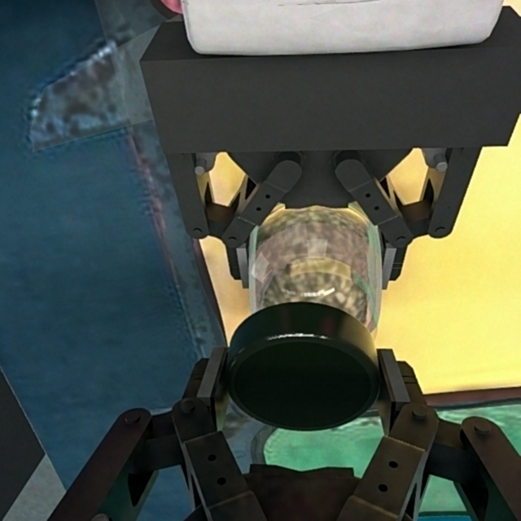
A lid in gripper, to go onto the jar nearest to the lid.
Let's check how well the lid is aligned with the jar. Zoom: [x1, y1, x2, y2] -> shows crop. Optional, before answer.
[210, 280, 420, 490]
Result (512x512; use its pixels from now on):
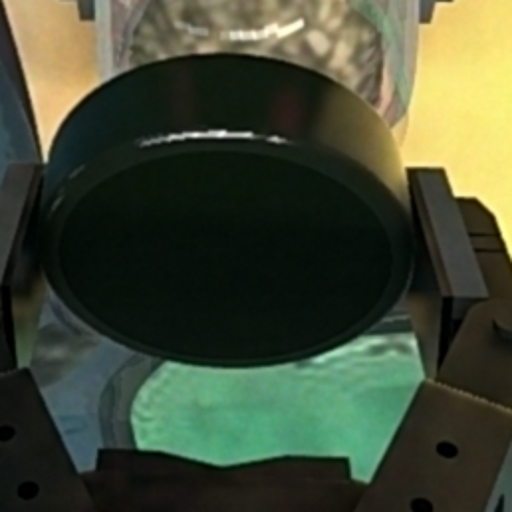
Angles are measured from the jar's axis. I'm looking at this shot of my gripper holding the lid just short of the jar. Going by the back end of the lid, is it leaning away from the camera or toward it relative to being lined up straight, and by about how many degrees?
Away from the camera, 13°
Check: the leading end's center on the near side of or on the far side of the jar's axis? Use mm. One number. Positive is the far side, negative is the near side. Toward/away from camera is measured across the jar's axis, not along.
+0.3
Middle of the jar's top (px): (256, 84)
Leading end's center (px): (223, 181)
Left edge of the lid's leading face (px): (48, 180)
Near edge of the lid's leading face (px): (218, 49)
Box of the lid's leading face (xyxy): [47, 49, 405, 290]
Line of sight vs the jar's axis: 31°
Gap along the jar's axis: 33.6 mm
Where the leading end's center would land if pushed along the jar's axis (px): (223, 86)
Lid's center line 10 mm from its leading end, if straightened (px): (223, 216)
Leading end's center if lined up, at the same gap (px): (261, 180)
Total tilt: 13°
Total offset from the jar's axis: 6.9 mm
